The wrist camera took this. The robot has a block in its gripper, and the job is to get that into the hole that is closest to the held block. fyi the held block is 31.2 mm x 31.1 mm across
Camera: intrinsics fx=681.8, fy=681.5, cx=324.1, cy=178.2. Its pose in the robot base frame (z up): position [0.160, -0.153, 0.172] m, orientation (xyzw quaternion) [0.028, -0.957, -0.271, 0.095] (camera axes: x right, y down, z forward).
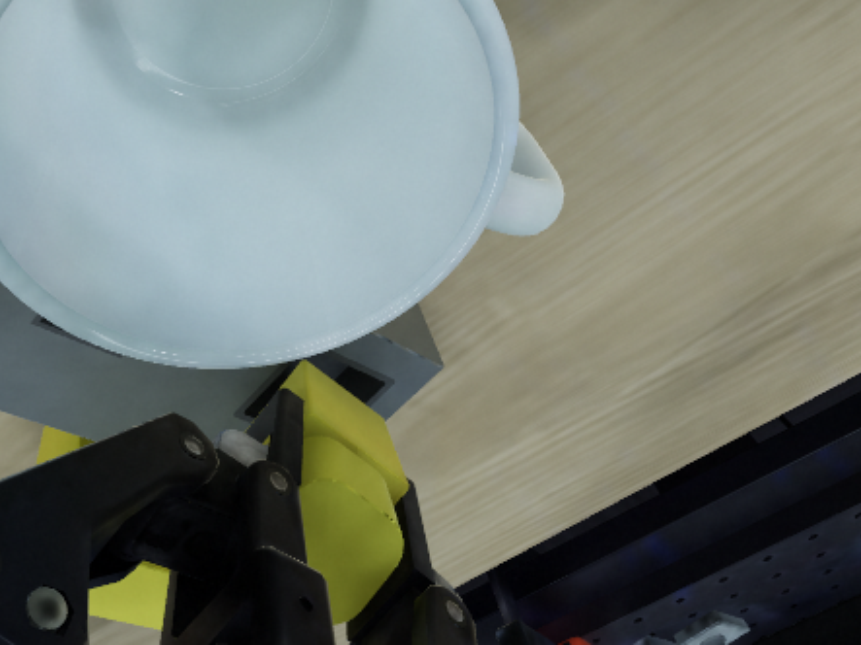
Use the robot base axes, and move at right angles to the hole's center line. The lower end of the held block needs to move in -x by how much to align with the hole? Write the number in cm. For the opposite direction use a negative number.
0.30
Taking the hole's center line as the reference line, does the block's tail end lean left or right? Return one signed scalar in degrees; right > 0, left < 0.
-1
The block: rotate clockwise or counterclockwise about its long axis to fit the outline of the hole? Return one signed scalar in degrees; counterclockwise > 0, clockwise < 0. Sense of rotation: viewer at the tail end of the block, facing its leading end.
3
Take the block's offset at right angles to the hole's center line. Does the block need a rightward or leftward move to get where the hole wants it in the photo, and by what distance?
Rightward, 2.8 mm
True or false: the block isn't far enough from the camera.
True
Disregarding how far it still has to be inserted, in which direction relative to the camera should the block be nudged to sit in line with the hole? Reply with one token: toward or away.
away
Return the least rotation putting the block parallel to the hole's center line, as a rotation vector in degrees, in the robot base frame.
[-27, -7, 0]
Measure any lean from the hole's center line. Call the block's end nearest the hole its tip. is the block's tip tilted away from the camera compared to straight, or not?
yes
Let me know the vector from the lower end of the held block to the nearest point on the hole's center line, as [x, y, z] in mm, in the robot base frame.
[-3.0, 0.7, 0.0]
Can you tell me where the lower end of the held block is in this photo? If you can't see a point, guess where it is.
[312, 430]
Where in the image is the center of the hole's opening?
[315, 398]
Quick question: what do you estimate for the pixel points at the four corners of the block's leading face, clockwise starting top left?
[303, 357], [385, 419], [320, 502], [236, 441]
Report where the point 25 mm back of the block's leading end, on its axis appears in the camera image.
[317, 473]
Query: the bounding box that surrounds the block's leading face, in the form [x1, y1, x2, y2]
[236, 357, 385, 502]
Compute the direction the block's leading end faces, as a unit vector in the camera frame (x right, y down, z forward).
[-0.08, -0.07, 0.99]
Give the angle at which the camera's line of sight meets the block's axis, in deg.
24
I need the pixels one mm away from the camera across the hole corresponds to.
2.2
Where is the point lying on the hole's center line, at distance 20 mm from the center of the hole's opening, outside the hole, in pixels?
[326, 453]
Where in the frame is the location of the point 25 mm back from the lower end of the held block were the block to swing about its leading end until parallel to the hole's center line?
[326, 509]
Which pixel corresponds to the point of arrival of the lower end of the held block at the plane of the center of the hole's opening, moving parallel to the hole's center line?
[305, 397]
